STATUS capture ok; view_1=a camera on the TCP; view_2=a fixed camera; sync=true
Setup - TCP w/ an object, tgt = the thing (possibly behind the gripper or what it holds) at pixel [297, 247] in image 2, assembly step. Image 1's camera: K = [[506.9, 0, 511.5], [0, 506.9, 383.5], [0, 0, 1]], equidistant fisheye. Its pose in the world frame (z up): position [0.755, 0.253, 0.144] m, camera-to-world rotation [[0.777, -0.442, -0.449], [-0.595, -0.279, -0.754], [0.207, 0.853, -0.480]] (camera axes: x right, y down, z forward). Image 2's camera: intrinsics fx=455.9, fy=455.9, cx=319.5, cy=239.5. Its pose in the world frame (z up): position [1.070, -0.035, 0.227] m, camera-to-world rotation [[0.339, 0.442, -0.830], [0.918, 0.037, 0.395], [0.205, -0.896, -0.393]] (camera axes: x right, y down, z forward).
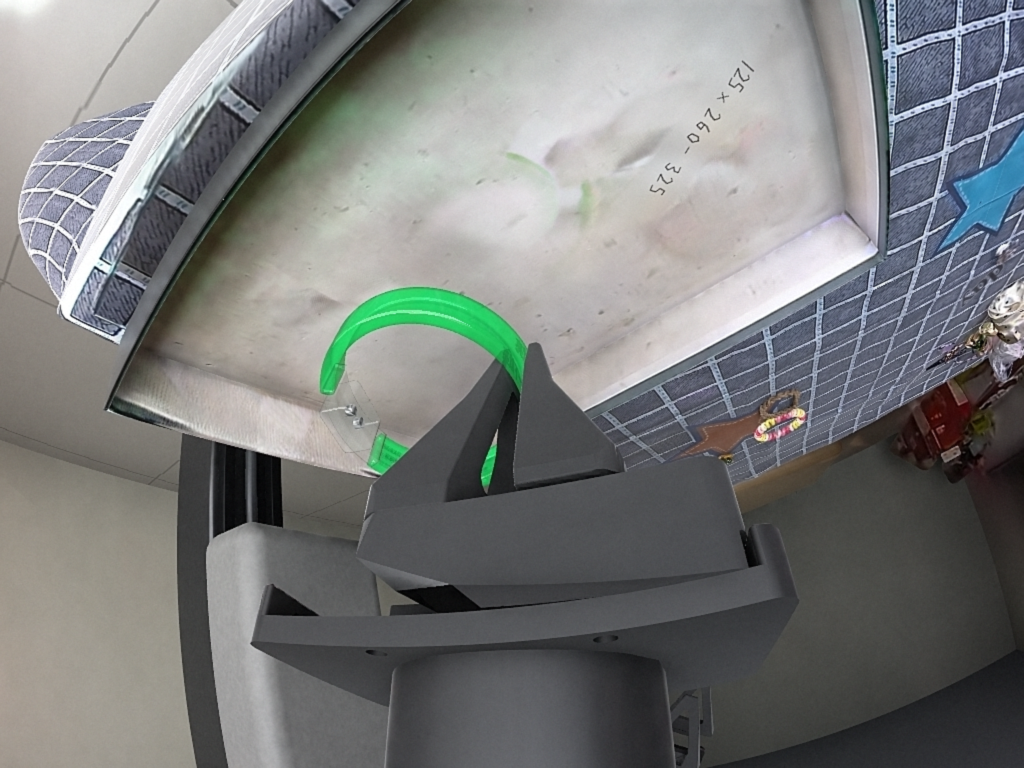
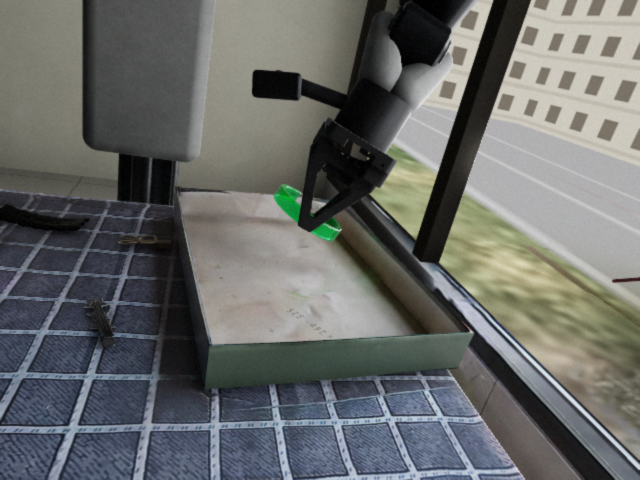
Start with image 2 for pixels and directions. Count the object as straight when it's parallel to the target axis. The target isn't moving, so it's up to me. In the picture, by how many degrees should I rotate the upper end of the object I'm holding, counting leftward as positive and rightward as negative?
25°

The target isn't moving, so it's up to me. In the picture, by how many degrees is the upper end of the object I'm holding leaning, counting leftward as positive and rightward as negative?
-25°

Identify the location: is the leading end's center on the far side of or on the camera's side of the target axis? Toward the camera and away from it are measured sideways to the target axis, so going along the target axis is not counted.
far side

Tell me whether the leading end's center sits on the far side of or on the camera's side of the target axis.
far side

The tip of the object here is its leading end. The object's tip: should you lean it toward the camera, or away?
away

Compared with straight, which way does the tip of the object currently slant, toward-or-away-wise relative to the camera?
Toward the camera

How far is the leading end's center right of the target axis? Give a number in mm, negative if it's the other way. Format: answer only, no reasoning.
0.2

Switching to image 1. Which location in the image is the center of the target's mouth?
[524, 312]

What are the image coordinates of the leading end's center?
[434, 386]

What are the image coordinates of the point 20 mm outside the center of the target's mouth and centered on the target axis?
[538, 359]

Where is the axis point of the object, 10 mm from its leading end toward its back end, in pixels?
[429, 405]

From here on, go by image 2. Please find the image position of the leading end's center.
[303, 218]

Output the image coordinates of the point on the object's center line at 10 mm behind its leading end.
[309, 210]

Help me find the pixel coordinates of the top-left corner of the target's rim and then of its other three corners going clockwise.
[176, 187], [337, 200], [470, 332], [212, 346]

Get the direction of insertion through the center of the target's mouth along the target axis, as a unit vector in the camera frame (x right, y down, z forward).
[-0.21, 0.90, 0.39]

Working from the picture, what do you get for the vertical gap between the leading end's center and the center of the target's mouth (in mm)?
17.5

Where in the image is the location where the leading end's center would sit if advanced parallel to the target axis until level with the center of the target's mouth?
[300, 233]

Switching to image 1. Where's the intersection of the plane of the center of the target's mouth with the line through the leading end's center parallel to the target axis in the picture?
[427, 345]

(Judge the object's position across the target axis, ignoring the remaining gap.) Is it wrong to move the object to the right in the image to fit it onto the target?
No

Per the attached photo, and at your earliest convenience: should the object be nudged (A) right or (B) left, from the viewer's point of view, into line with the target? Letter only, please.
A
